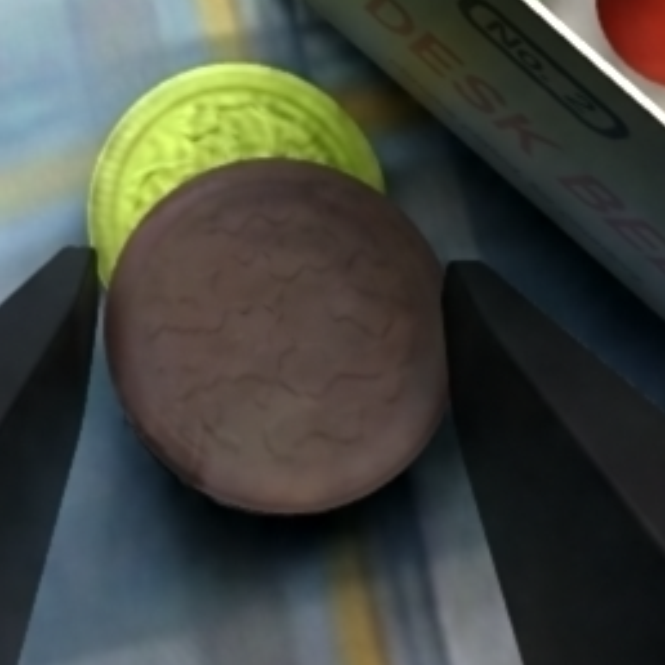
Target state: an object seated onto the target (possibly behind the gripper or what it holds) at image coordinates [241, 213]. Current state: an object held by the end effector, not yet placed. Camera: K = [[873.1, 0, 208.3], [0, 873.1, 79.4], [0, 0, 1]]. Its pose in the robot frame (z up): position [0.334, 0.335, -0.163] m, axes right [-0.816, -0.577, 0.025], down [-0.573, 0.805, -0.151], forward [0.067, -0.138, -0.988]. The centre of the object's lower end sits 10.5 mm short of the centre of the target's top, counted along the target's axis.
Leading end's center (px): (277, 329)
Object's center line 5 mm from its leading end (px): (279, 318)
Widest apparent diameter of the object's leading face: 348 px
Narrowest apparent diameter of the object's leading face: 333 px
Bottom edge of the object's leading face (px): (284, 518)
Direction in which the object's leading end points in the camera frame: [0.01, 0.51, 0.86]
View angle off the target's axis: 4°
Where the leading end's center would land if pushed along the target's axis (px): (269, 319)

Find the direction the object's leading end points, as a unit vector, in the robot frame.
[-0.24, 0.29, -0.93]

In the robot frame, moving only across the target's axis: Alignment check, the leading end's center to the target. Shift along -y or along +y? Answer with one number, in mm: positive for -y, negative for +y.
10.1

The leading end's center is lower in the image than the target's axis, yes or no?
Yes

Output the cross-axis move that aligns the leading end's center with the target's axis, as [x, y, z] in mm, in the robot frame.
[12.1, -10.1, 0.0]

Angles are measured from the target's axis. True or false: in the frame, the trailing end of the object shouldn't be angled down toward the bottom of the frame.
False

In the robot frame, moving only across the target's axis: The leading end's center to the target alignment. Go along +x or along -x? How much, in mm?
+x, 12.1 mm
